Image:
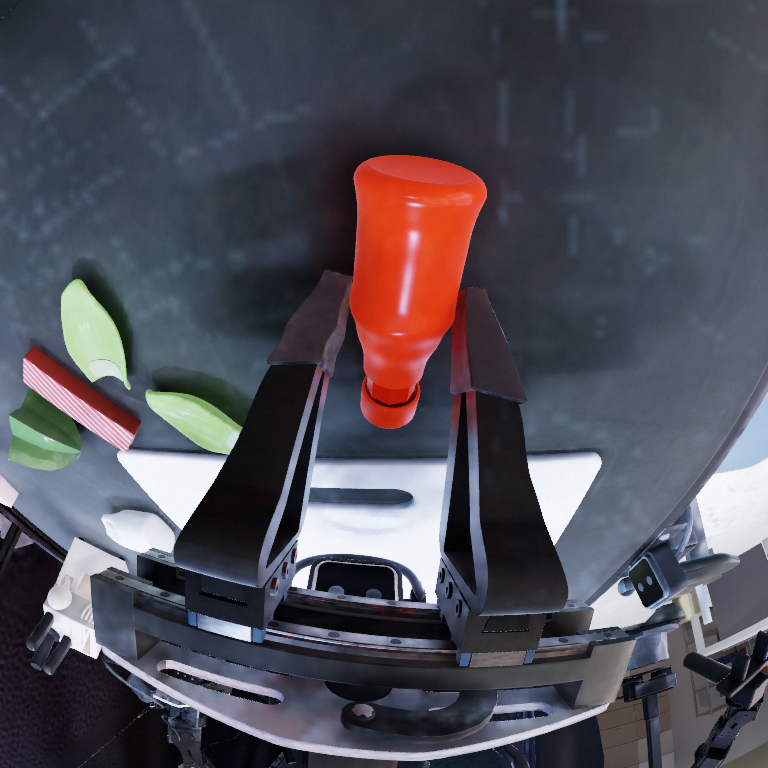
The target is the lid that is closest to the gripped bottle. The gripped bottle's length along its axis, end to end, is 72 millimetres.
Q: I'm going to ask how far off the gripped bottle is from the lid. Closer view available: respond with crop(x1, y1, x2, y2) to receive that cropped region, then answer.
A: crop(250, 200, 490, 440)
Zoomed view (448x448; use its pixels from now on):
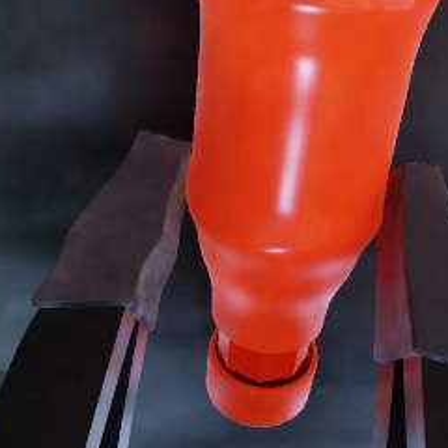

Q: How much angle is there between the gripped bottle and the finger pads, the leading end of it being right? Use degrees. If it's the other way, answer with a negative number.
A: -0.8

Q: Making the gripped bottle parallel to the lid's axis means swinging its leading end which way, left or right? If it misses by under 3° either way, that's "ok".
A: ok

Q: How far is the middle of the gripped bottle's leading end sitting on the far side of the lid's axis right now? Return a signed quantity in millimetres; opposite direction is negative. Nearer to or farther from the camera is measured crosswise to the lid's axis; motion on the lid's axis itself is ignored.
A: -4

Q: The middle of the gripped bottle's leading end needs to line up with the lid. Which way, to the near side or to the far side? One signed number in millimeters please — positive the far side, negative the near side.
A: 4

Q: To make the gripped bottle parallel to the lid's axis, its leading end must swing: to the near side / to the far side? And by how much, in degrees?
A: 3.4° to the far side

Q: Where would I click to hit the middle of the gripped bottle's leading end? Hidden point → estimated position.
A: [262, 349]

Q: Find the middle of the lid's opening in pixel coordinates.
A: [264, 348]

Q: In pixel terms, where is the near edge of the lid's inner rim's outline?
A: [257, 385]

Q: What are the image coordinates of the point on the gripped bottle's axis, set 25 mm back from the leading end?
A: [279, 238]

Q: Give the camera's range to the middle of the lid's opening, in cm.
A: 13.5 cm

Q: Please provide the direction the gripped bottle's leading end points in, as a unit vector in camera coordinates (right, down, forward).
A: [-0.09, 0.69, 0.72]

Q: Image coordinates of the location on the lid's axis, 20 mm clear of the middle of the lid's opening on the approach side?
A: [277, 270]

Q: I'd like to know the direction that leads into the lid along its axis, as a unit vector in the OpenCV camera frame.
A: [-0.10, 0.64, 0.76]

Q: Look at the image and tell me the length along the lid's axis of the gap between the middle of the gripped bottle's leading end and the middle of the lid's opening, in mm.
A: 4

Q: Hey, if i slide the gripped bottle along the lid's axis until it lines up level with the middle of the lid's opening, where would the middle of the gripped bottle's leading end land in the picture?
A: [260, 362]

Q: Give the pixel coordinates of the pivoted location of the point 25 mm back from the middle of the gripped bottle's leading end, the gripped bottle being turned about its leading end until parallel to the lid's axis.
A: [280, 244]
